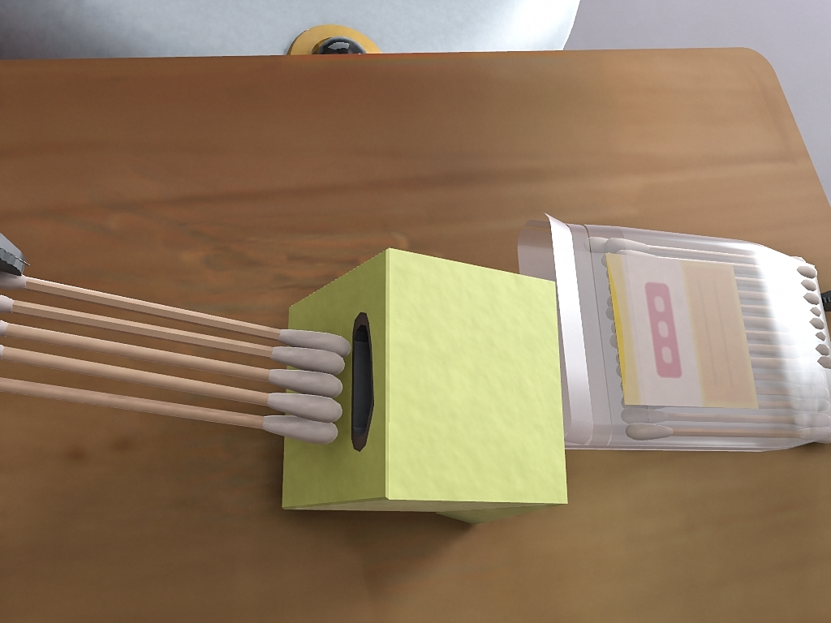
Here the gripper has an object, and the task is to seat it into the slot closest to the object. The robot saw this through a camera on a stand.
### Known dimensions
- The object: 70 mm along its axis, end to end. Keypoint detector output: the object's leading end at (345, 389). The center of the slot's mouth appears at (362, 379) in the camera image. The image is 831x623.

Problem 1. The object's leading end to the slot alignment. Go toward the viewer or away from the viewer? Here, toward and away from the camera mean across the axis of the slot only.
Toward
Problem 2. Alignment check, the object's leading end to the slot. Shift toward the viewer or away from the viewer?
Toward
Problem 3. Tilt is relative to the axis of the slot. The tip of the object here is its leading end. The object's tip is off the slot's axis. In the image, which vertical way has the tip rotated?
Down
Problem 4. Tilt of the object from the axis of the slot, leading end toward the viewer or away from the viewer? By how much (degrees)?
Toward, 11°
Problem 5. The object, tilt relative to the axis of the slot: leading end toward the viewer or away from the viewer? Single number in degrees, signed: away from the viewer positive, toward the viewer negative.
-11
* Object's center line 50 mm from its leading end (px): (50, 337)
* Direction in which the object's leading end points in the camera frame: [0.92, 0.20, 0.33]
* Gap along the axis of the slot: 3 mm
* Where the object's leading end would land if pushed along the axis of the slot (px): (359, 391)
